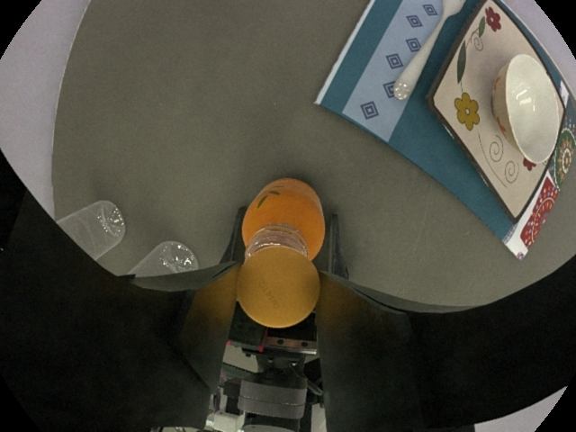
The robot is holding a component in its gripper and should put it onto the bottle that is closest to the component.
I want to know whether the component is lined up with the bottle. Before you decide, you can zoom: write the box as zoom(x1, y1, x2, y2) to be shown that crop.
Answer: zoom(220, 220, 340, 340)
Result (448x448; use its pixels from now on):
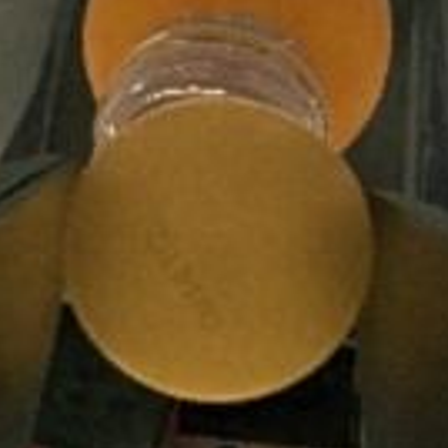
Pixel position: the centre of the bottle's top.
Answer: (201, 186)
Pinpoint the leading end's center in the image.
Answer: (215, 240)
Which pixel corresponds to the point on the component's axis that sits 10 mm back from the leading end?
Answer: (218, 255)
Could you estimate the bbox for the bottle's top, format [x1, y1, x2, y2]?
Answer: [91, 87, 314, 271]
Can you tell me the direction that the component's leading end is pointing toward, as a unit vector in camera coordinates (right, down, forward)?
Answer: [-0.08, 0.10, 0.99]
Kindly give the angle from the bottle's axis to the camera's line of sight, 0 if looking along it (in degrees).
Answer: 35
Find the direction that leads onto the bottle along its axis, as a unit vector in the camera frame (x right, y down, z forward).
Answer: [0.08, -0.35, 0.93]
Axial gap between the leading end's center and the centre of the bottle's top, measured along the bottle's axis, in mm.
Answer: 13.5 mm
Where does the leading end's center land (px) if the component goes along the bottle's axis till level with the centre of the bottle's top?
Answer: (226, 186)
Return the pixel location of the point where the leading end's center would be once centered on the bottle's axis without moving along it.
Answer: (188, 239)
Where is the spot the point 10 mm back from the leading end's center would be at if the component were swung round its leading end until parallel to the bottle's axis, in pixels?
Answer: (206, 286)
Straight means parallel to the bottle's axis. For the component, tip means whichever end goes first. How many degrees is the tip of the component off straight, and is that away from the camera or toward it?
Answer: 28°, away from the camera
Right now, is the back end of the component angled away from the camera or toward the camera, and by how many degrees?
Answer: Toward the camera, 28 degrees
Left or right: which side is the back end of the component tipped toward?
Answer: Right
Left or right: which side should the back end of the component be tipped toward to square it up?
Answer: Left
